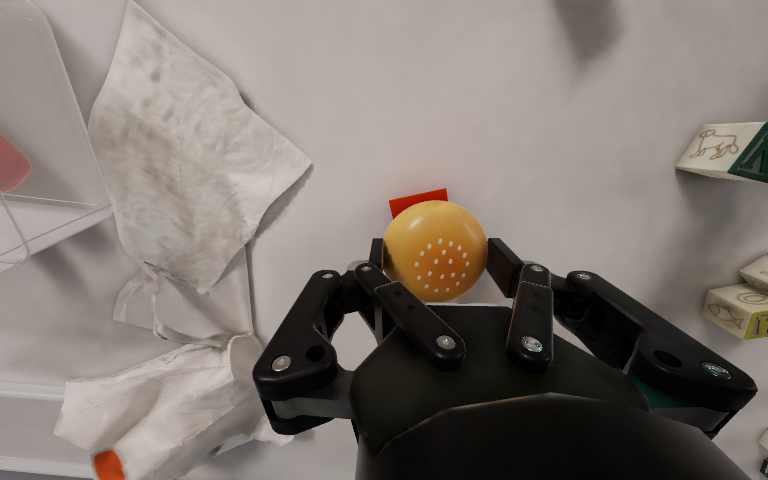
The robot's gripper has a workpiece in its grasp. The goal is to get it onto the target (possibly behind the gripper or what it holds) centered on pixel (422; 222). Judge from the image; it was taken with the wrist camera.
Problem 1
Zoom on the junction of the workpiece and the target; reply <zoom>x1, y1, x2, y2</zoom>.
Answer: <zoom>340, 140, 520, 320</zoom>
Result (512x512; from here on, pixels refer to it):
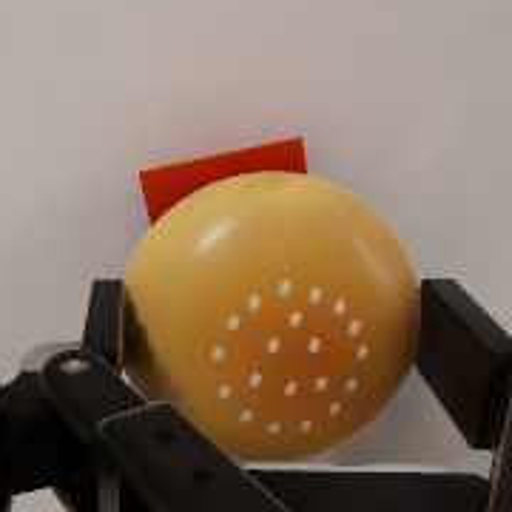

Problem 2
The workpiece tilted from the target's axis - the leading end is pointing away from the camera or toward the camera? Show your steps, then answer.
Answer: Leading end at (265, 322)
10 mm back along its center line: (273, 335)
If it were straight, that would be at (271, 341)
The difference has a component of 4.7 px toward the camera
At about 3.78 px/mm, that's 4.7 / 3.78 = 1.2 mm
Its back end leans asin(1.2 / 10) = 7° that way, so its leading end points away from the camera
=> Away

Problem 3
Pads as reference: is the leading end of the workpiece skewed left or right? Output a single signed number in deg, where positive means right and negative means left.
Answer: -1

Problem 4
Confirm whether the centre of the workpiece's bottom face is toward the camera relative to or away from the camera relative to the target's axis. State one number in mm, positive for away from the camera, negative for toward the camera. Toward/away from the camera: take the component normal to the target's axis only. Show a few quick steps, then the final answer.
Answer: Leading end at (265, 322), target at (233, 234)
Gap along the axis ≈ 8.1 mm
Pushed straight on, it lands at (260, 308)
Its miss has a component of 78.6 px away from the camera
Scale that way ≈ 3.64 px/mm
Offset = 78.6 / 3.64 = 21.6 mm
=> 21.6
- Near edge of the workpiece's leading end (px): (219, 180)
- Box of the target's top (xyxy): [136, 134, 325, 322]
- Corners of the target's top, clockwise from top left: (136, 171), (304, 134), (325, 294), (171, 322)
